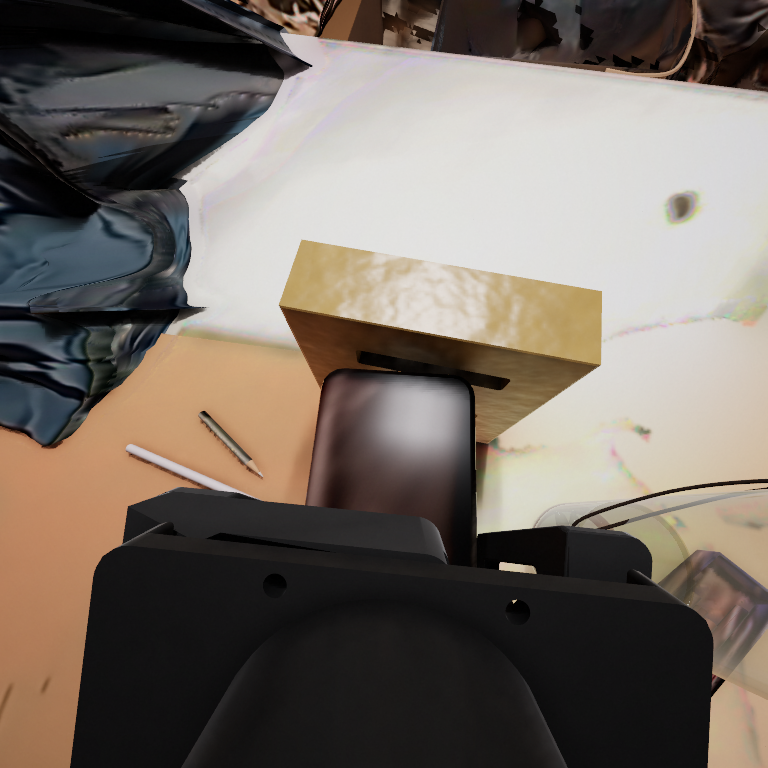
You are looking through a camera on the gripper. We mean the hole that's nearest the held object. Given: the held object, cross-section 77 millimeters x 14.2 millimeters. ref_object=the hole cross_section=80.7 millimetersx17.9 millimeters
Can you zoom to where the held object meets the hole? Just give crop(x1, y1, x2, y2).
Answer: crop(250, 220, 600, 570)
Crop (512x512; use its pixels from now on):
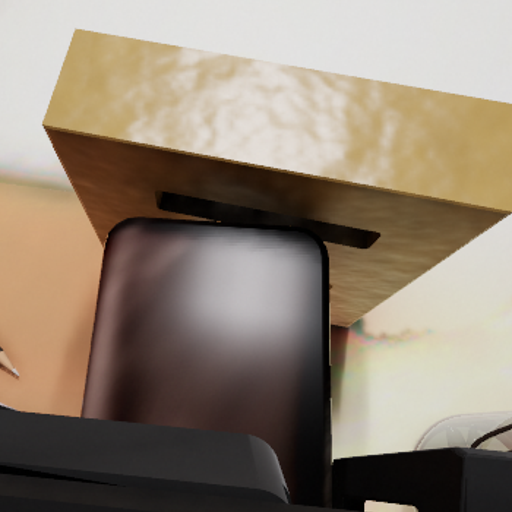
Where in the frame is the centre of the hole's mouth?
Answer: (263, 220)
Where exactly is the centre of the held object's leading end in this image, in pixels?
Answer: (217, 226)
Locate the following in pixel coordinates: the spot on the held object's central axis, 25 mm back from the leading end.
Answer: (213, 294)
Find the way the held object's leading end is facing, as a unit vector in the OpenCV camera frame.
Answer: [0.07, -0.94, 0.35]
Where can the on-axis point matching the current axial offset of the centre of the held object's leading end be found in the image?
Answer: (260, 237)
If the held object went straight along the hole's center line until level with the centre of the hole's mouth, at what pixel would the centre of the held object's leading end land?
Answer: (220, 210)
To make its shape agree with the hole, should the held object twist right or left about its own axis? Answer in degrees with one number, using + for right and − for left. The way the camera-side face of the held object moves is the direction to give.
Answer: 1
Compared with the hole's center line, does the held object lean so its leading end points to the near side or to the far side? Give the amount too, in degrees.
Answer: 1 degree to the far side
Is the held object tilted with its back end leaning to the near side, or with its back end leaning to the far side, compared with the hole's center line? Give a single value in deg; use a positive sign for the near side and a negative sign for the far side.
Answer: 1
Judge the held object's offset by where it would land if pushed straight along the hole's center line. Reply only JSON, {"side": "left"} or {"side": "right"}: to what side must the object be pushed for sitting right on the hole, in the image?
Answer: {"side": "right"}
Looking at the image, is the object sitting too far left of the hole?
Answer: Yes
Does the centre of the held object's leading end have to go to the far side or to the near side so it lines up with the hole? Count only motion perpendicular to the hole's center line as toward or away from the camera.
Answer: Far side
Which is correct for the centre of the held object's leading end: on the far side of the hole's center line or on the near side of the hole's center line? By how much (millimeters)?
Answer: 2.2 mm to the near side
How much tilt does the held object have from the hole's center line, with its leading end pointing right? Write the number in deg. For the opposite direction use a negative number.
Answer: -8
